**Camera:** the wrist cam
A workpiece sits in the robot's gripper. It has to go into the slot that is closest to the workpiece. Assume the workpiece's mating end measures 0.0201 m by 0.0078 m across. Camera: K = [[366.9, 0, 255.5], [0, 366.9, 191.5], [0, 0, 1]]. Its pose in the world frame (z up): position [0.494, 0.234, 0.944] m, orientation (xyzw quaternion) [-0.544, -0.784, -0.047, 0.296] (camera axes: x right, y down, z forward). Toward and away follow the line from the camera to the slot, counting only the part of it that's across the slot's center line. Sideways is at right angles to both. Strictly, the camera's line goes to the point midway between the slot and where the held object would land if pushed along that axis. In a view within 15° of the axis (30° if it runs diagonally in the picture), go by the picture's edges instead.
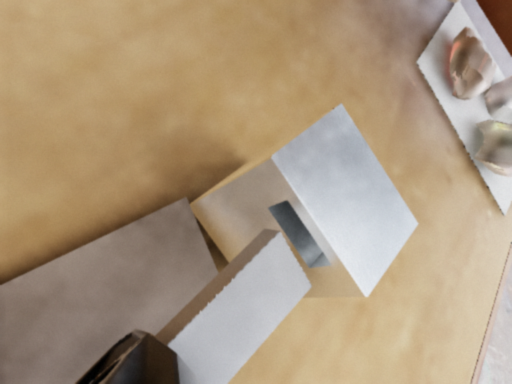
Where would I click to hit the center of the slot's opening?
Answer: (298, 235)
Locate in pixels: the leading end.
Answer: (289, 256)
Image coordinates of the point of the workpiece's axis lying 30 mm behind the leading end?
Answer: (211, 336)
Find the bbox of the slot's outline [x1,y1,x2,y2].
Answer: [267, 199, 332, 268]
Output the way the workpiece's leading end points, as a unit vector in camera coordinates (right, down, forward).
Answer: [0.68, -0.59, 0.43]
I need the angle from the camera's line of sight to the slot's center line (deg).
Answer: 55°
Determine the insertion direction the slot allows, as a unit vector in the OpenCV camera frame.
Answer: [0.64, -0.52, 0.56]
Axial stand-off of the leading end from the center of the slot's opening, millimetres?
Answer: 4.7 mm
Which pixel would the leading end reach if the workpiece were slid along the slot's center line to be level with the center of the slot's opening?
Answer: (298, 246)
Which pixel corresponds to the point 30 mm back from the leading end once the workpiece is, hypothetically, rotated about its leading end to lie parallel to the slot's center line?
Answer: (214, 334)
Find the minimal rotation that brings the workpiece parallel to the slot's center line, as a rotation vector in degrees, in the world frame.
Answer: [-5, -7, -3]
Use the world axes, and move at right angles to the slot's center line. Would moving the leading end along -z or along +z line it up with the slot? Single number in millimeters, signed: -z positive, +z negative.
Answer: -3.1
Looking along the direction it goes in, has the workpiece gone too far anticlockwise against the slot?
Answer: No
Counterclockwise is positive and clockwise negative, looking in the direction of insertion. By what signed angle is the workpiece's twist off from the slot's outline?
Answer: -12°
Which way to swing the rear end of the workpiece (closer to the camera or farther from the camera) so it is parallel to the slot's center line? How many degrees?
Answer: closer, 9°
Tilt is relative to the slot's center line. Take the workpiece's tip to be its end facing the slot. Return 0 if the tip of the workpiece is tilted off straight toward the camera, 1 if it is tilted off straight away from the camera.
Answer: 0
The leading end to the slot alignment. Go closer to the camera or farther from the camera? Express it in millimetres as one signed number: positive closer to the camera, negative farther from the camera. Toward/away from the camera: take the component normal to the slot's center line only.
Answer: +4.1
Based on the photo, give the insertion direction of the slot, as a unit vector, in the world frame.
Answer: [-0.84, 0.54, 0.00]
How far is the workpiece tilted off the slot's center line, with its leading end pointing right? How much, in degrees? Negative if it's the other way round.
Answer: 0
